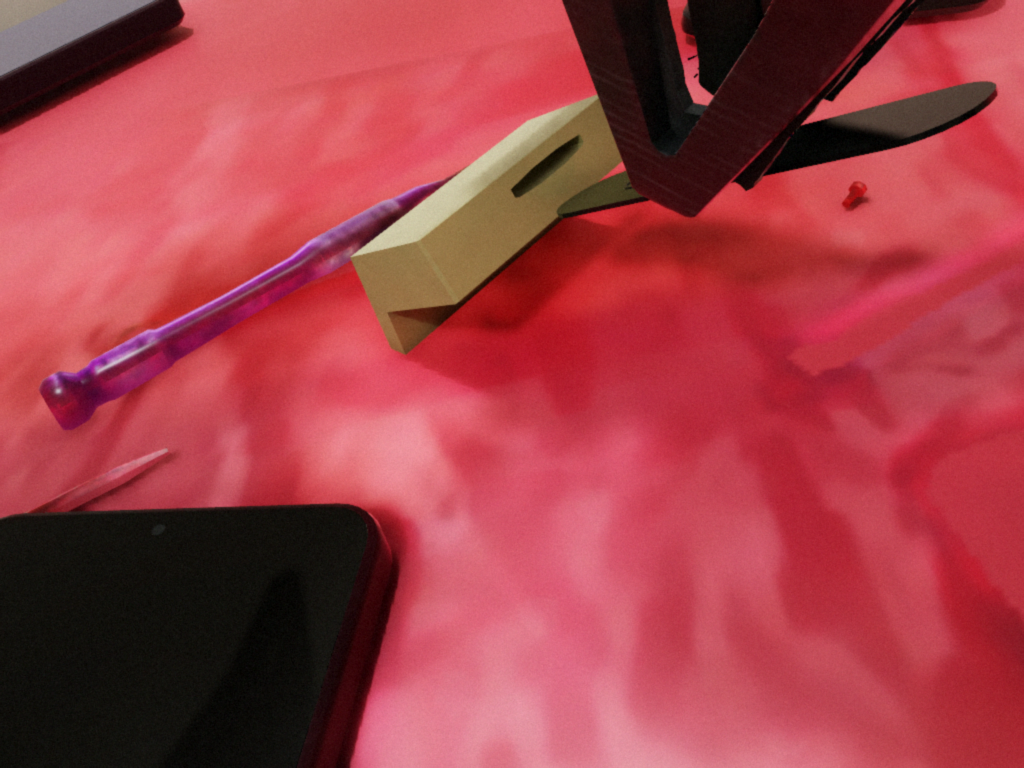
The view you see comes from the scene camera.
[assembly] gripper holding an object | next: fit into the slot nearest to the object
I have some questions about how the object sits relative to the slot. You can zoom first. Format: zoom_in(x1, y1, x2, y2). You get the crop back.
zoom_in(360, 0, 860, 500)
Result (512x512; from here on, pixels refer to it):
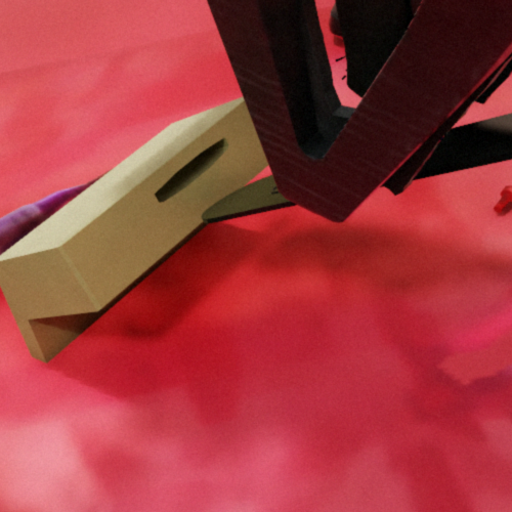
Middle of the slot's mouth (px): (193, 170)
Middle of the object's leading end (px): (218, 204)
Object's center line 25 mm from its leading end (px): (325, 179)
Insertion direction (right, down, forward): [-0.57, -0.01, 0.82]
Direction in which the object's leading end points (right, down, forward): [-0.59, -0.01, 0.81]
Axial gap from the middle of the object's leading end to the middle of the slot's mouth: 2.3 mm
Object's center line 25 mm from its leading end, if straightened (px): (322, 179)
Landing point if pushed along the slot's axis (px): (209, 206)
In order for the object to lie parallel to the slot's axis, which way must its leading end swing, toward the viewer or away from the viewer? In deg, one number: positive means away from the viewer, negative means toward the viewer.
1
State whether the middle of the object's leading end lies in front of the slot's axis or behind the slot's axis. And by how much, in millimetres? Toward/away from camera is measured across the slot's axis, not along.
Behind, 1.6 mm
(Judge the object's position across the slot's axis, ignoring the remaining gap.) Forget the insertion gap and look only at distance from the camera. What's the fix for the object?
Move it toward the camera.
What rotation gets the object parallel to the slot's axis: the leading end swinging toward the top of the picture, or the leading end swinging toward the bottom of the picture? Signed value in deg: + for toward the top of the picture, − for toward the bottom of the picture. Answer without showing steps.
0
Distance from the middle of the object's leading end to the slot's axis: 6.9 mm
